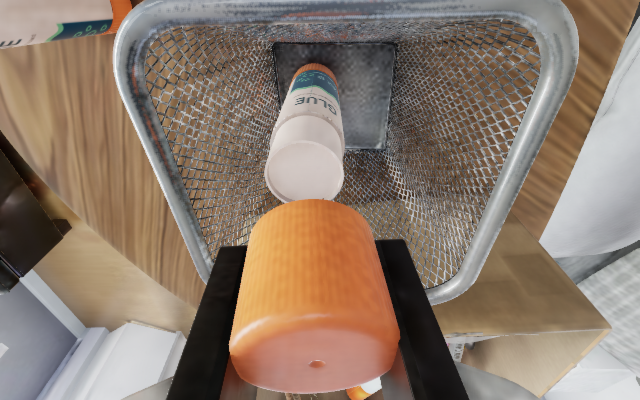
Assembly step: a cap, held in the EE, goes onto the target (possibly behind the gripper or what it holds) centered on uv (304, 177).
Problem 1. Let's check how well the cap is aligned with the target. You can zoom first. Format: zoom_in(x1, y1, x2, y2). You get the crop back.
zoom_in(100, 10, 490, 400)
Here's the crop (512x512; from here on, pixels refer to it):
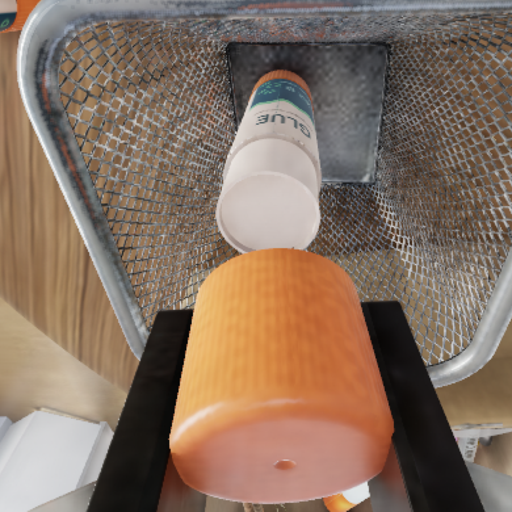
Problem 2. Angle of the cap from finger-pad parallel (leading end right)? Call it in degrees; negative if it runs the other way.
-1
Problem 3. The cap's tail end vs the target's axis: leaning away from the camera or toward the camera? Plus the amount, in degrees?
1° away
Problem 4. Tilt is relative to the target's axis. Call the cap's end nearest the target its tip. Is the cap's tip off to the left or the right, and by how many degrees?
The left, 4°
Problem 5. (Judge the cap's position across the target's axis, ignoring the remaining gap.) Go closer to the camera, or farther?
Closer.
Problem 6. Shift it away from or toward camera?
Toward
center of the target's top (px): (267, 219)
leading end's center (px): (277, 310)
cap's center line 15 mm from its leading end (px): (281, 391)
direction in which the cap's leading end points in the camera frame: [-0.06, -0.61, 0.79]
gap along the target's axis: 26.6 mm
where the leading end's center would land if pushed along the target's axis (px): (282, 226)
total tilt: 4°
